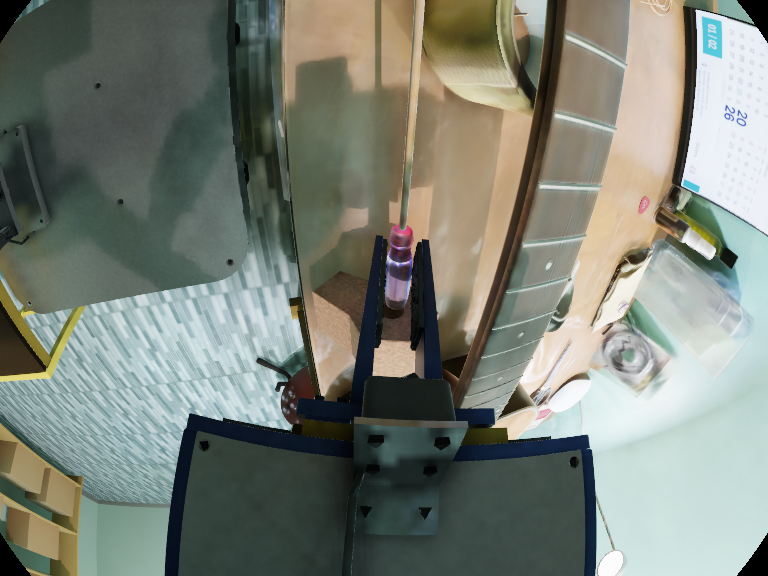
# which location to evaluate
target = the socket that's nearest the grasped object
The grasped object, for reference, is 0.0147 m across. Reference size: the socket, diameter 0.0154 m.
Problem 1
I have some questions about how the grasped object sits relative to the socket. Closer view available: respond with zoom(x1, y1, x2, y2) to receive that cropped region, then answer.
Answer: zoom(330, 210, 470, 350)
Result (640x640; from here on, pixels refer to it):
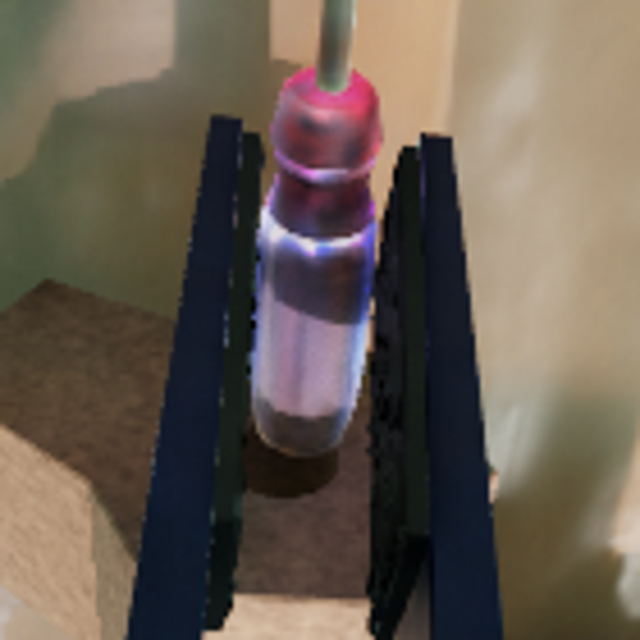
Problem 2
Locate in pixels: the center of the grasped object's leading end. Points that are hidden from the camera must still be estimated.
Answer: (300, 428)
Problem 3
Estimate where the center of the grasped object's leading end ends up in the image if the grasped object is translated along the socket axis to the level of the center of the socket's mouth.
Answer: (300, 432)
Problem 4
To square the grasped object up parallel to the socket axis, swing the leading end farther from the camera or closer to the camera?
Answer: closer
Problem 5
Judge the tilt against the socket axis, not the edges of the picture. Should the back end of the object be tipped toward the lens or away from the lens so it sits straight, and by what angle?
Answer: Away from the lens, 7°
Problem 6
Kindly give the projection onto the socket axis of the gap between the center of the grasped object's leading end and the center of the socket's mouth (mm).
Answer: 0.7 mm
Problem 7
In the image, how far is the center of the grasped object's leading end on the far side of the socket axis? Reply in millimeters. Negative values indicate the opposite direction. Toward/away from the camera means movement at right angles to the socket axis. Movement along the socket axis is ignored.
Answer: 5.6
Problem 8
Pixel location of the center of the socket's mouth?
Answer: (282, 458)
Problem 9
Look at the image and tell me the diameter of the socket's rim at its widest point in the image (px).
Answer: 114 px
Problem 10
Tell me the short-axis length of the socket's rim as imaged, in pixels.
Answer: 76 px
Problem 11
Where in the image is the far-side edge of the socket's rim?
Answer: (284, 421)
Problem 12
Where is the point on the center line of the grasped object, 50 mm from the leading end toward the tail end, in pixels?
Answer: (327, 135)
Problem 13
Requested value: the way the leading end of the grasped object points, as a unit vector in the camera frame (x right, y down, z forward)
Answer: [-0.03, 0.70, 0.71]
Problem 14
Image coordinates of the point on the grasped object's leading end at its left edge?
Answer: (255, 425)
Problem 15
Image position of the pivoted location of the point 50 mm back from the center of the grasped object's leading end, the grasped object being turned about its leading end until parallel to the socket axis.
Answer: (318, 106)
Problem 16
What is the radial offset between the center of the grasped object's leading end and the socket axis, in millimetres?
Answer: 6.0 mm
